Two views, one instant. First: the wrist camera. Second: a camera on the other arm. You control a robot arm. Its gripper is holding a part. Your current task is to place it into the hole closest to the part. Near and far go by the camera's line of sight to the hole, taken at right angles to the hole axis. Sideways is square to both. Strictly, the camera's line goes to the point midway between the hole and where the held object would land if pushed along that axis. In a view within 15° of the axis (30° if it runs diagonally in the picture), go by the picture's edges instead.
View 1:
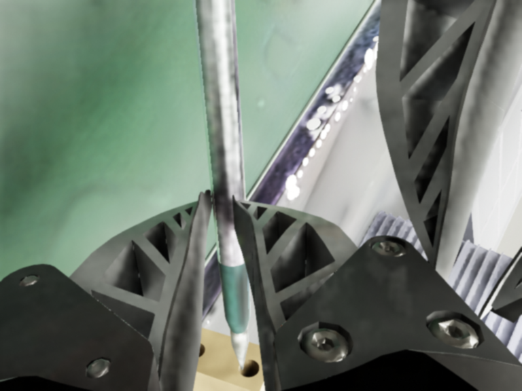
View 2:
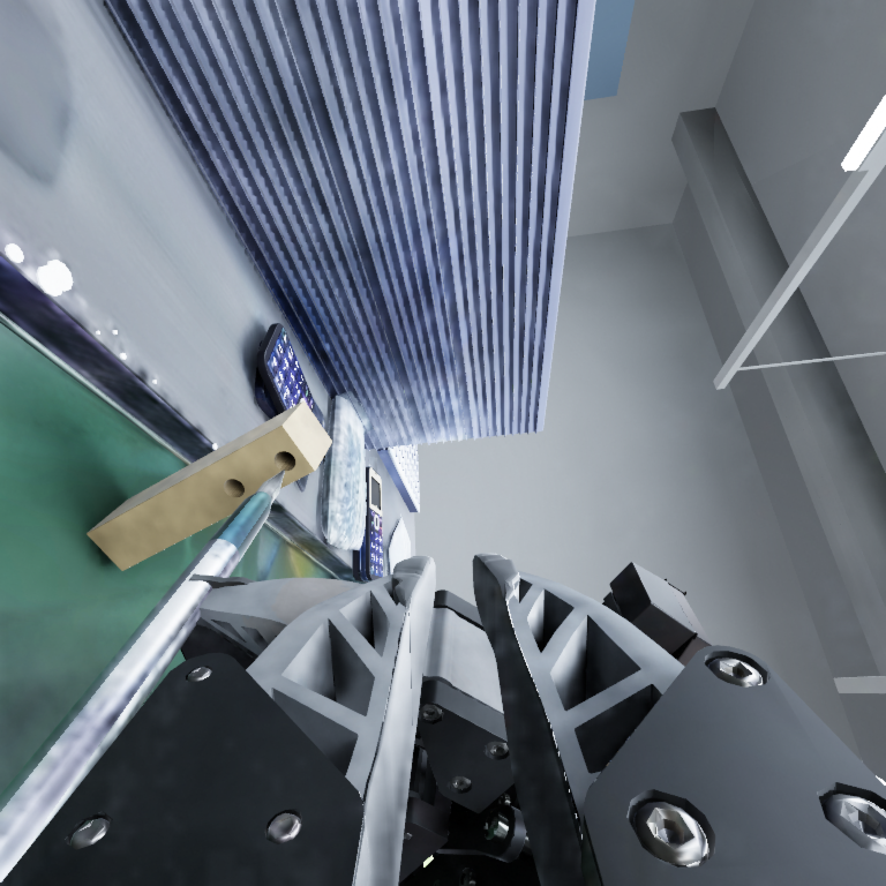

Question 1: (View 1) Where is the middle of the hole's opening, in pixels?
[249, 368]

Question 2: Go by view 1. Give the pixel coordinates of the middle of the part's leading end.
[242, 368]

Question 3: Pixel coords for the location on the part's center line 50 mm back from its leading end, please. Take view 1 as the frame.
[234, 267]

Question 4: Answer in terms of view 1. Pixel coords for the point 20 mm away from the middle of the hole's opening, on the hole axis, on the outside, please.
[247, 332]

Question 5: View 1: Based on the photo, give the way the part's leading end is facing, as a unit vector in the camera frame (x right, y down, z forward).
[0.03, 0.90, 0.43]

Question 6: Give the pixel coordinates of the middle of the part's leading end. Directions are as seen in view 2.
[283, 471]

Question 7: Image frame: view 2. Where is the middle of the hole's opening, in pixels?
[284, 461]

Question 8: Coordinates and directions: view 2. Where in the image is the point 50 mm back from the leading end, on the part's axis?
[227, 545]

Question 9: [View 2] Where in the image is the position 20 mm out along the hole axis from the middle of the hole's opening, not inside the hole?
[267, 485]

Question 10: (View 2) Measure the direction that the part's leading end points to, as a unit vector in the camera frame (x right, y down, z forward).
[0.05, -0.40, 0.92]

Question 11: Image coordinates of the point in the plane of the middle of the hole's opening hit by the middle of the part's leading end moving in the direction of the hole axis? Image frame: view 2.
[285, 468]

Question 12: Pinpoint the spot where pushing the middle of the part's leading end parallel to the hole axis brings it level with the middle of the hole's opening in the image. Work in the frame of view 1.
[242, 372]

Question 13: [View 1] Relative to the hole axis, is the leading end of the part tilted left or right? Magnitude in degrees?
right, 1°

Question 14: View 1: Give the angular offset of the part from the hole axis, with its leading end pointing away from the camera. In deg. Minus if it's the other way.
-1

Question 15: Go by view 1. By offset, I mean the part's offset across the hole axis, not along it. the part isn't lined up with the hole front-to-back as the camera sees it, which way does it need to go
back, away from the camera

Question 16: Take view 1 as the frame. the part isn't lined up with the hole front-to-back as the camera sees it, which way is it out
forward, toward the camera

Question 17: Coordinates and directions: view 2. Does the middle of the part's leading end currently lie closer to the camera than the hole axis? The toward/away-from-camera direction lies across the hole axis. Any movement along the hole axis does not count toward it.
no

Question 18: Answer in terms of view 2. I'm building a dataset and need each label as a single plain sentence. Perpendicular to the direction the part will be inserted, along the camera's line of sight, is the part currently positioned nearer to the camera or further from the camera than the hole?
It is positioned further from the camera.
